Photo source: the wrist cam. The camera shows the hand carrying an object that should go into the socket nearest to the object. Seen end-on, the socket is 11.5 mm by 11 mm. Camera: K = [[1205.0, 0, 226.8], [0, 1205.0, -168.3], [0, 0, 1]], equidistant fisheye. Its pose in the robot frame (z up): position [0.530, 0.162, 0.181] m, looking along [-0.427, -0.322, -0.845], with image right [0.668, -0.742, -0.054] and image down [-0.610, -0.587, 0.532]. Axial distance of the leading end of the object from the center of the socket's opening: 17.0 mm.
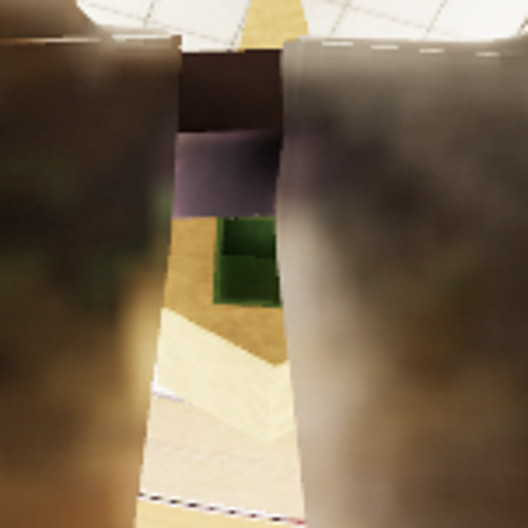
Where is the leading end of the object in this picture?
(221, 176)
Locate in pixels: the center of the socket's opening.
(276, 260)
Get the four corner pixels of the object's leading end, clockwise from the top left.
(159, 137), (272, 134), (287, 215), (166, 220)
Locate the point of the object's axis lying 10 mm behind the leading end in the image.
(228, 98)
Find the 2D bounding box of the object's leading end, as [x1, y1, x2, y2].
[159, 134, 287, 220]
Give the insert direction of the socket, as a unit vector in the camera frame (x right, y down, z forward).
[-0.05, 0.84, 0.53]
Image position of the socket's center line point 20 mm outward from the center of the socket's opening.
(293, 130)
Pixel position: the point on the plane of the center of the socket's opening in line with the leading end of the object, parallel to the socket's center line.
(213, 283)
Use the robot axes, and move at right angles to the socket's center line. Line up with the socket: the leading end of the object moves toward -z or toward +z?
-z
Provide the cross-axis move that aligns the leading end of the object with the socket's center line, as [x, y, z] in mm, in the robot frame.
[4.0, -4.9, -3.6]
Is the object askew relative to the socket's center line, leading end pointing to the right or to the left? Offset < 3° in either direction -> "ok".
ok
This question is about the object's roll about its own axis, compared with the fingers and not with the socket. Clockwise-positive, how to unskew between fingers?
+5.8°
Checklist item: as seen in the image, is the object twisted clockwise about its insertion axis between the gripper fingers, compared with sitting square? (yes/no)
No
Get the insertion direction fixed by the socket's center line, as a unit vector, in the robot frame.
[-0.78, -0.63, 0.00]
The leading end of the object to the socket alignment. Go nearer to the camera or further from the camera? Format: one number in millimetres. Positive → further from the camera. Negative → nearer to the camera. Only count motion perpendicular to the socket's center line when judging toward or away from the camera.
3.9
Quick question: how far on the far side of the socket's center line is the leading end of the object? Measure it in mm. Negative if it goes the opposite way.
-3.9
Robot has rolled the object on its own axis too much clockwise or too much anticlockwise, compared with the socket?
anticlockwise
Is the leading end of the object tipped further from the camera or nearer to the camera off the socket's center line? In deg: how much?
Nearer, 1.2°
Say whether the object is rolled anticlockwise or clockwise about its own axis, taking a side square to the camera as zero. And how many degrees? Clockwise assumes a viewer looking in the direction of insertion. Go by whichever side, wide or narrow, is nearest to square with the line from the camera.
Anticlockwise, 9.0°
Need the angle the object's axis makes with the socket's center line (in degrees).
1.3°
